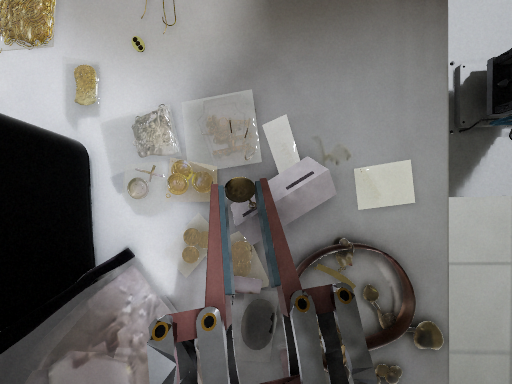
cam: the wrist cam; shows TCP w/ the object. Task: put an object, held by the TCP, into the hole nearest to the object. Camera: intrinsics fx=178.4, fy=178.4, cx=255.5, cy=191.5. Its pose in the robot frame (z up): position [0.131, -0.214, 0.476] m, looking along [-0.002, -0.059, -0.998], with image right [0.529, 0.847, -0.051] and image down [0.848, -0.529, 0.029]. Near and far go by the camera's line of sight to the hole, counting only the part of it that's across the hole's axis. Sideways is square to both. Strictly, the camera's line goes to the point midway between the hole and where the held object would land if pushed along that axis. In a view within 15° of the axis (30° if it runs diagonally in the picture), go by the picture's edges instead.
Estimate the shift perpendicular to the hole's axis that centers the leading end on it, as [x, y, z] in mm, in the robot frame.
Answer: [-0.1, 0.7, -0.1]
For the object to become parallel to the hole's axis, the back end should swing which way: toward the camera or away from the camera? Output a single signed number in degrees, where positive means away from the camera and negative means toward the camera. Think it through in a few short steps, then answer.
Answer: Leading end at [254, 208]
30 mm back along its center line: [232, 180]
If it were straight, that would be at [232, 178]
The difference has a component of 1.8 px toward the camera
At about 0.67 px/mm, that's 1.8 / 0.67 = 2.7 mm
Its back end leans asin(2.7 / 30) = 5° that way, so its leading end points away from the camera
Final answer: +5
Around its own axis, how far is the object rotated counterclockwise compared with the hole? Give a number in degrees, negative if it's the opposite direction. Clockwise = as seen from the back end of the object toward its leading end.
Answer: -9
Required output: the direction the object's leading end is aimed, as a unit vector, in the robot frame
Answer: [0.79, 0.02, -0.62]
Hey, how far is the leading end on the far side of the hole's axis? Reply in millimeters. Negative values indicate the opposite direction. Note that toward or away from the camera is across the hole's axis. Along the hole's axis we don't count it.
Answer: -0.1
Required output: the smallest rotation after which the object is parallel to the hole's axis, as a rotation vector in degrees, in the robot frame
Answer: [-1, -5, -1]
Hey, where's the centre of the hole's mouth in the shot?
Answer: [255, 207]
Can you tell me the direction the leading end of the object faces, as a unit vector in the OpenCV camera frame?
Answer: [0.46, 0.64, 0.61]
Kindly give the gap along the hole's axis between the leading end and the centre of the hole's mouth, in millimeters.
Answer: 0.2 mm
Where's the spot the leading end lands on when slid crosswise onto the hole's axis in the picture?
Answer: [255, 207]
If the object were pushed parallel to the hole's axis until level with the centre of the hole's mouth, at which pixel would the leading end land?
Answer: [254, 208]
